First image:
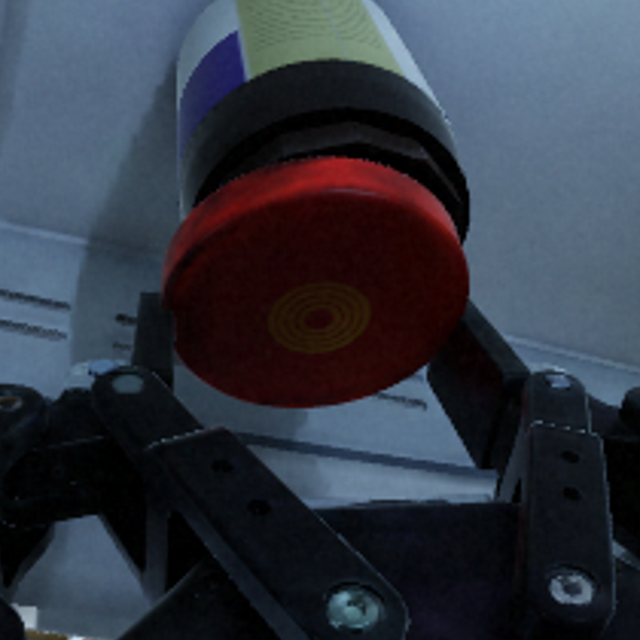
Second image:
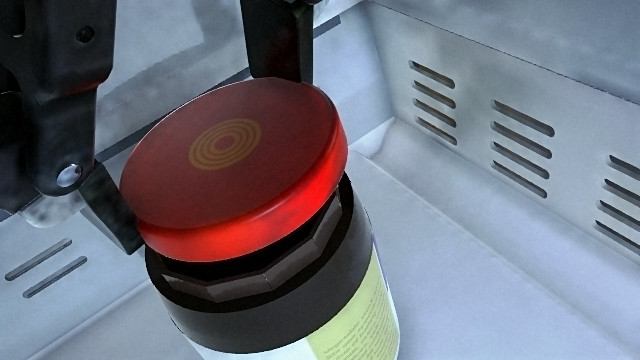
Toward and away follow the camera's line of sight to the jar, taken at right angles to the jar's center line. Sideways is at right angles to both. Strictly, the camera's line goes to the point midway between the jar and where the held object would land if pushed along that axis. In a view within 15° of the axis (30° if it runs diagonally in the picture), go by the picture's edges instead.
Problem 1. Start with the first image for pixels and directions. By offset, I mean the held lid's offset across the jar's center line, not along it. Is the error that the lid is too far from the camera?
Yes

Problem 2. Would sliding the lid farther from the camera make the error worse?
Yes

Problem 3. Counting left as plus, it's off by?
6 mm

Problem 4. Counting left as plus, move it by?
-6 mm

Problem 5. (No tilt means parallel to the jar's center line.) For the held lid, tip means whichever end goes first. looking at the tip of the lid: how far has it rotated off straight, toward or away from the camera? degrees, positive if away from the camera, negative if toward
-2°

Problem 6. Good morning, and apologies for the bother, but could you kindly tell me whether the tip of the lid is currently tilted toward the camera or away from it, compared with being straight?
Toward
